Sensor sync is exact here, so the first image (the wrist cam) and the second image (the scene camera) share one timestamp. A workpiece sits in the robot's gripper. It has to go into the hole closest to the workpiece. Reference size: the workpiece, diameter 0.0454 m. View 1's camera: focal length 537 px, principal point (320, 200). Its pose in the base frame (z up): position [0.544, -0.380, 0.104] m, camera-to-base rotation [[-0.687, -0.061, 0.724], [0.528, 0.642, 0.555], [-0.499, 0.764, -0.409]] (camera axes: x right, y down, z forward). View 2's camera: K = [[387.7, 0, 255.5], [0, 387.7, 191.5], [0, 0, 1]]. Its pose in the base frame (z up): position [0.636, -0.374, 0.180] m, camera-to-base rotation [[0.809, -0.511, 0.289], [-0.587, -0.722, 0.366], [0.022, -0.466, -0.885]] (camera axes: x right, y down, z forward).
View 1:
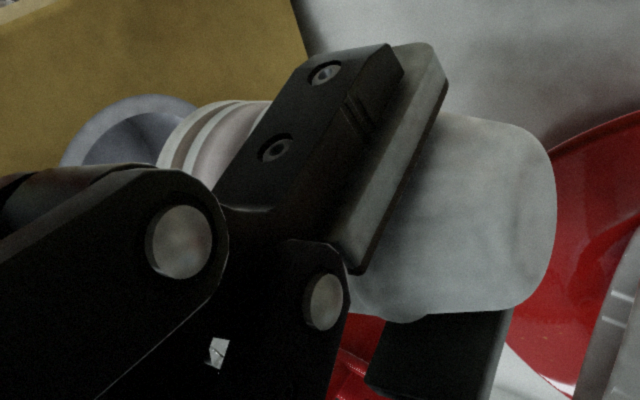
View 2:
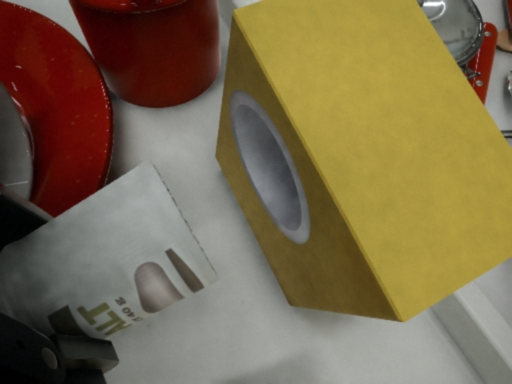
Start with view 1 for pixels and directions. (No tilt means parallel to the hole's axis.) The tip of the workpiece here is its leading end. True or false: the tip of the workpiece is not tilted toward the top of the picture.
True
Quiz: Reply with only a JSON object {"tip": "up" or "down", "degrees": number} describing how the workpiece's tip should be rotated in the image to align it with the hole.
{"tip": "up", "degrees": 6}
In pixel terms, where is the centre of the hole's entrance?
(157, 198)
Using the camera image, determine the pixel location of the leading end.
(234, 198)
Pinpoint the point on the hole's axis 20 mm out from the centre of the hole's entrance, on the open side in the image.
(201, 210)
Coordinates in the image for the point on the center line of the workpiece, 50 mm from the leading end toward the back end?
(422, 211)
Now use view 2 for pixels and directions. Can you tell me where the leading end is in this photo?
(185, 219)
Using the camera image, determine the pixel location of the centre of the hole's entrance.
(265, 169)
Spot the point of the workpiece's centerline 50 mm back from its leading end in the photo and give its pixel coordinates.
(40, 301)
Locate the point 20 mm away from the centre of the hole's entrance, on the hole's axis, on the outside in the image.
(212, 193)
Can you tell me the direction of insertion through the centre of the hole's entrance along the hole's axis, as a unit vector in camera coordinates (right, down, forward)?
[0.88, -0.41, 0.24]
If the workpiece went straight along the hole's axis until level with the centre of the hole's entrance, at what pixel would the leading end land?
(268, 181)
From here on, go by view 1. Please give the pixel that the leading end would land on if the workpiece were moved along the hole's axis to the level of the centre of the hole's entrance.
(159, 181)
